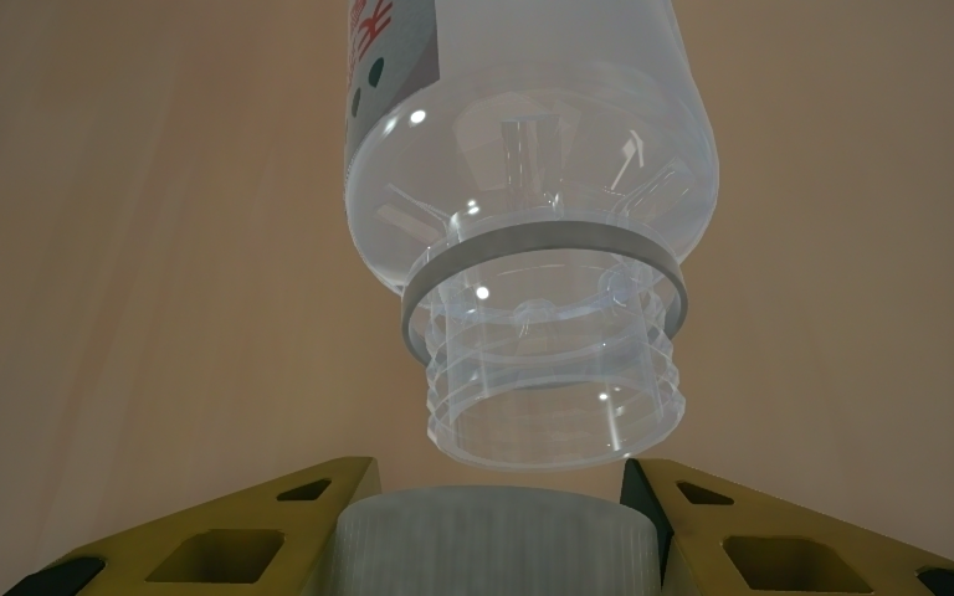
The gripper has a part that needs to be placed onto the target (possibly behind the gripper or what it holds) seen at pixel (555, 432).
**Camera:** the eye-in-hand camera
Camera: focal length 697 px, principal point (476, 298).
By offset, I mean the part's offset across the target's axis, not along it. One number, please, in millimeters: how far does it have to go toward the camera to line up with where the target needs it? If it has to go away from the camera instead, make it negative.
+5.0 mm

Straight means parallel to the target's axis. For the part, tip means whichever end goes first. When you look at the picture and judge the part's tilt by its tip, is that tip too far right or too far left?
The tip is too far right.

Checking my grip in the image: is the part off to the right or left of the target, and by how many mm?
Left, 7.7 mm
